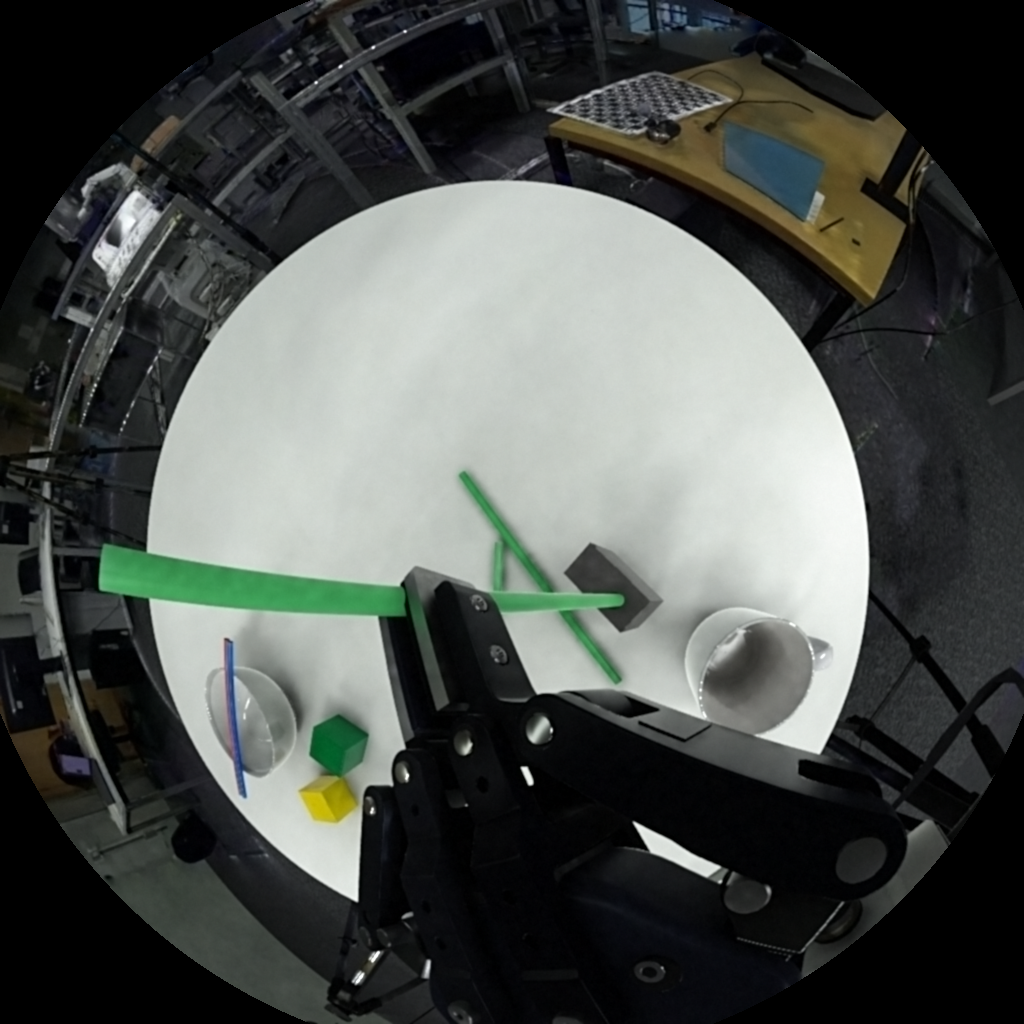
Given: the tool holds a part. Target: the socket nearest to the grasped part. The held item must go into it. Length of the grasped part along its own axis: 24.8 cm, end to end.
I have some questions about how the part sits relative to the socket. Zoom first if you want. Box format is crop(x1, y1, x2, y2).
crop(570, 560, 670, 660)
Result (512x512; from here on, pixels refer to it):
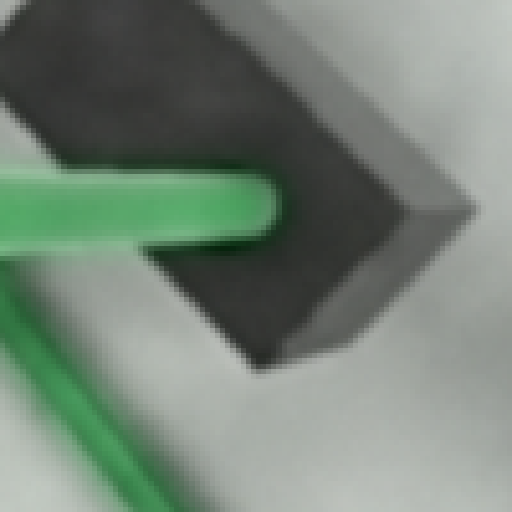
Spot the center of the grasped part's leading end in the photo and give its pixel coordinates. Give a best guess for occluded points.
(248, 205)
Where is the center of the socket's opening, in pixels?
(226, 209)
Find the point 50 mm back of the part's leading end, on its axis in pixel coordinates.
(105, 212)
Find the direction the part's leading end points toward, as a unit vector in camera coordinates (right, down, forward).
[0.55, 0.20, 0.81]
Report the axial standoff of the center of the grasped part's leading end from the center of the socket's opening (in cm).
0.4 cm
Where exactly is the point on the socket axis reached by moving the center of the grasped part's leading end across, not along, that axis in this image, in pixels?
(217, 209)
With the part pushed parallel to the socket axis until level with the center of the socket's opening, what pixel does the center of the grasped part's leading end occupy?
(256, 205)
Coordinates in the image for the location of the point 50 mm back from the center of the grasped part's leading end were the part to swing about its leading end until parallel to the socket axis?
(115, 205)
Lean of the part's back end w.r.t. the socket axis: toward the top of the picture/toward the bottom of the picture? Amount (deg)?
down, 1 degree
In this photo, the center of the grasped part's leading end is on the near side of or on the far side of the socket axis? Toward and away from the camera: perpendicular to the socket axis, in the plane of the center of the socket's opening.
near side
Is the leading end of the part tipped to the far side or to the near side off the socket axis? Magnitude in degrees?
near side, 1 degree
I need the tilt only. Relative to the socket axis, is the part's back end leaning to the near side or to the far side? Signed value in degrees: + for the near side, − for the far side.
-1
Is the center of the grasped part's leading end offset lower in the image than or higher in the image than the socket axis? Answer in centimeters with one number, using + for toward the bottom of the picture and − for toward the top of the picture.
0.0
